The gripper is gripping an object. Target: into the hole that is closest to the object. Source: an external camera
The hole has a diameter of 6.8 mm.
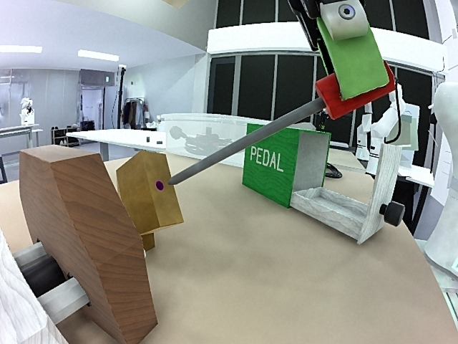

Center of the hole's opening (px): (159, 185)
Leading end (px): (168, 183)
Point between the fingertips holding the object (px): (360, 98)
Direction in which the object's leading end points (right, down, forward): [-0.81, 0.40, 0.42]
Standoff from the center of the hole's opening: 6 mm
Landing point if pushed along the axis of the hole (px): (162, 186)
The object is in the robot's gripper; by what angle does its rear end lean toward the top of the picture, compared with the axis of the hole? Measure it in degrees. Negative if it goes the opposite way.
1
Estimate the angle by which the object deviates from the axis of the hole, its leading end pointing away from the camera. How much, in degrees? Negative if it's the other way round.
-1
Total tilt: 1°
